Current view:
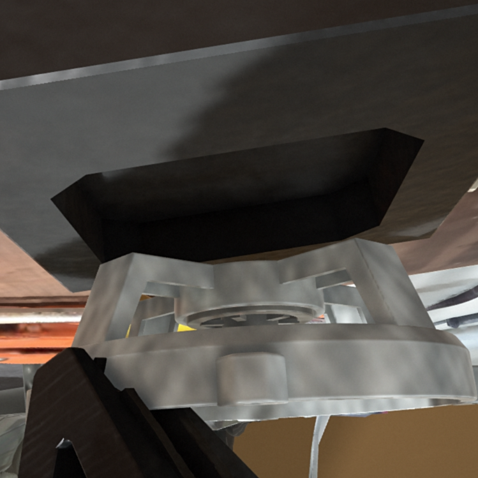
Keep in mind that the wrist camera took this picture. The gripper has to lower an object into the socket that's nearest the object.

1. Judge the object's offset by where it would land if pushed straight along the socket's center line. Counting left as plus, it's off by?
0.7 mm
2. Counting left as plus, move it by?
-0.7 mm
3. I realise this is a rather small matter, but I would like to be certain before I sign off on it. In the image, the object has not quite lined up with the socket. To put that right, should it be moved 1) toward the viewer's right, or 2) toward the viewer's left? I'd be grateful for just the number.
1
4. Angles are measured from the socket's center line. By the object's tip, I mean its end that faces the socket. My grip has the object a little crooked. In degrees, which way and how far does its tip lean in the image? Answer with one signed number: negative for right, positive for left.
-5.4°
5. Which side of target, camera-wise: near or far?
Far.
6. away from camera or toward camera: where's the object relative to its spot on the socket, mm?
away from camera, 13.2 mm
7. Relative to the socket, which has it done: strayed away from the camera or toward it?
away
